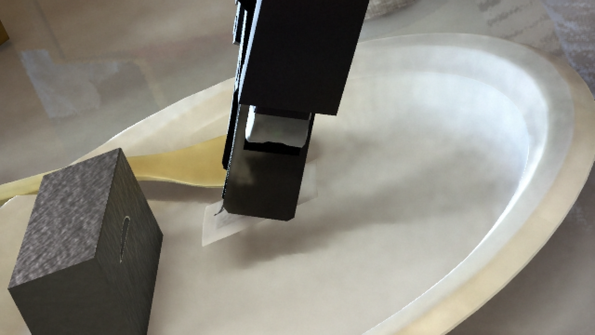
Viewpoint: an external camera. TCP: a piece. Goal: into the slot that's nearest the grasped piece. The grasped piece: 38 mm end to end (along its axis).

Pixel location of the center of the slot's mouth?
(123, 236)
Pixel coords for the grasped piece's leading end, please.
(203, 224)
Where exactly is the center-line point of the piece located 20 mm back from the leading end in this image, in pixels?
(263, 198)
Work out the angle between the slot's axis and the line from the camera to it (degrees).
75°
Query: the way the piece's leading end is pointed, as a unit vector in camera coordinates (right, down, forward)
[-0.90, 0.39, 0.19]
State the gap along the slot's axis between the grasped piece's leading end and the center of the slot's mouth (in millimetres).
23.6 mm
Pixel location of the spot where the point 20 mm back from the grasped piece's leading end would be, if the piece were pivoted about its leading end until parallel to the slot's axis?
(265, 202)
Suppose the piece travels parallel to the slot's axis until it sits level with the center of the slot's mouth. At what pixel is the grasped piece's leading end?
(132, 250)
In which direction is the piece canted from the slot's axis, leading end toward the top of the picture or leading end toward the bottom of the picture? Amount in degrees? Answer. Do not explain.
Down, 4°
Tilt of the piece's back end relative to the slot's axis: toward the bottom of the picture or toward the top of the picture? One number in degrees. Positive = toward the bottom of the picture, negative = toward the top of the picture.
-4
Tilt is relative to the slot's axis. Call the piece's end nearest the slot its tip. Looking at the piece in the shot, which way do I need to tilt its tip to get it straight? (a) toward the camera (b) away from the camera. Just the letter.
a
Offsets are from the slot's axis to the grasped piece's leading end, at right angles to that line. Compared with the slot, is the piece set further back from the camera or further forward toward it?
Further back
